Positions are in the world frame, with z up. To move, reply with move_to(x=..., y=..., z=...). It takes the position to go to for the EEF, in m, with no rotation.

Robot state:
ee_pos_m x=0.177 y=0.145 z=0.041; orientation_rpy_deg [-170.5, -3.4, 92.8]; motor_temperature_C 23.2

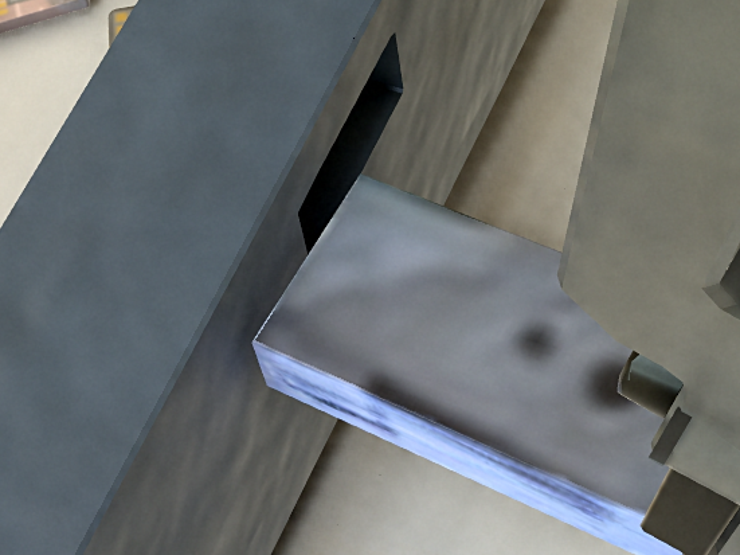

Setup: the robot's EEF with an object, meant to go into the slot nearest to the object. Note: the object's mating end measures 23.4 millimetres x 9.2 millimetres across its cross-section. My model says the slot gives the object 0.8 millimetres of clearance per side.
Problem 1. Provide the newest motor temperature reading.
23.2 C
